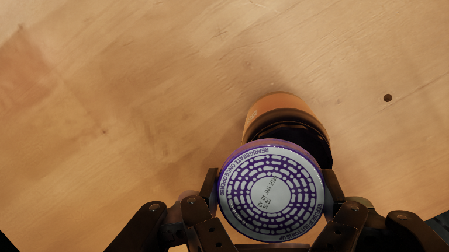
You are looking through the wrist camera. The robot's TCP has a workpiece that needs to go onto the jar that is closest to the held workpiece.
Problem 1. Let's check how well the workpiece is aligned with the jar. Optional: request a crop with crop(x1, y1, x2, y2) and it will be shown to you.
crop(180, 62, 370, 252)
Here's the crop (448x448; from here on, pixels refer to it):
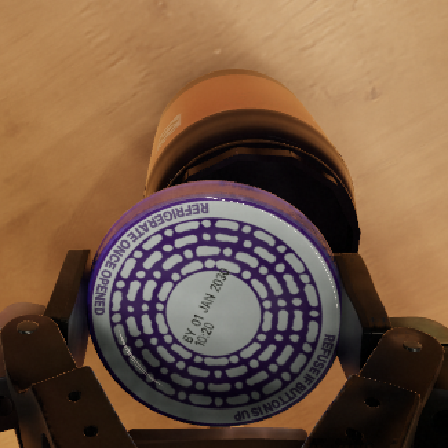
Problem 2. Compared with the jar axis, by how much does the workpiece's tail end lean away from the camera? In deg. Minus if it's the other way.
-1.0
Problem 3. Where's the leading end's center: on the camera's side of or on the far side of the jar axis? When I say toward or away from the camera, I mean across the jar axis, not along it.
far side
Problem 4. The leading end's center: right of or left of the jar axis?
left
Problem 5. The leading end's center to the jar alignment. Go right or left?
right
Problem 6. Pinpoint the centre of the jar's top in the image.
[256, 248]
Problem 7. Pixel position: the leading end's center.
[212, 299]
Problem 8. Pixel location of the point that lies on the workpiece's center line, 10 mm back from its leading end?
[213, 317]
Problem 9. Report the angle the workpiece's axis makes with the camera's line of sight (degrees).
26.3
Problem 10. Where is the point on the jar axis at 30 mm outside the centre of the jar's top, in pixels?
[266, 295]
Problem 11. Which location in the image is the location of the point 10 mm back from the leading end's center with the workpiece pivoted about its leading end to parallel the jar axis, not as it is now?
[213, 318]
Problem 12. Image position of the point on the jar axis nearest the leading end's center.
[264, 284]
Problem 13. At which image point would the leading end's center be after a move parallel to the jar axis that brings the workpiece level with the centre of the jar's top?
[210, 262]
